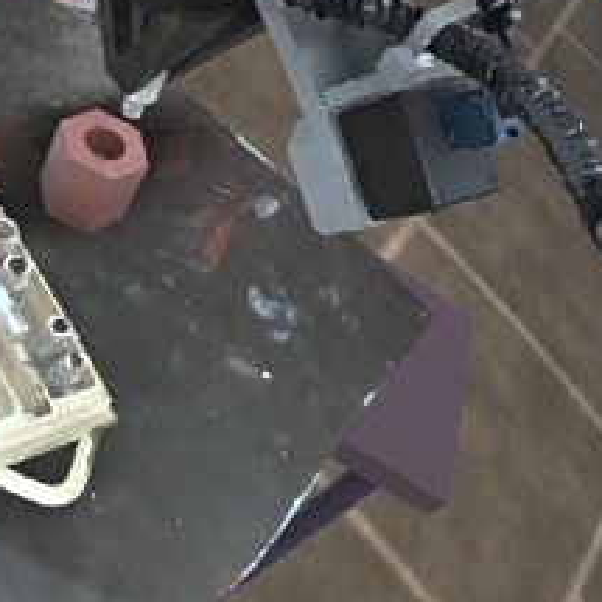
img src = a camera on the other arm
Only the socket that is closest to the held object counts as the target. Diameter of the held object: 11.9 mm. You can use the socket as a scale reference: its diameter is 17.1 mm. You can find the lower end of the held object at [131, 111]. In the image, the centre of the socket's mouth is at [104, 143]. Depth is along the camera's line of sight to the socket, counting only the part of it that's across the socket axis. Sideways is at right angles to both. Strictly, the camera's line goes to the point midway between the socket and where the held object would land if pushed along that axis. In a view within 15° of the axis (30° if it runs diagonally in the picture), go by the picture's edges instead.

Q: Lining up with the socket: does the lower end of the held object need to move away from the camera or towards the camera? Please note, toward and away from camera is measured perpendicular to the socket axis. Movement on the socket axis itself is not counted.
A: away
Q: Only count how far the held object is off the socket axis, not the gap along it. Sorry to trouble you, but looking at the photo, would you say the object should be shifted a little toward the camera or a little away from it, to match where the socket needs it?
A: away
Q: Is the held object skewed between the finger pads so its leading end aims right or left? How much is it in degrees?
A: left, 3°
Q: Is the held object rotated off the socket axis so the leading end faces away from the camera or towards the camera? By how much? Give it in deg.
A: Can't tell exactly from this view: probably between 15° towards and 17° away. A closer look or another angle would help.
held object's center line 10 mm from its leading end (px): [138, 94]
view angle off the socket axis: 46°
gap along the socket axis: 25.4 mm
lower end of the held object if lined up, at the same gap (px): [124, 100]
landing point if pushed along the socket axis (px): [111, 154]
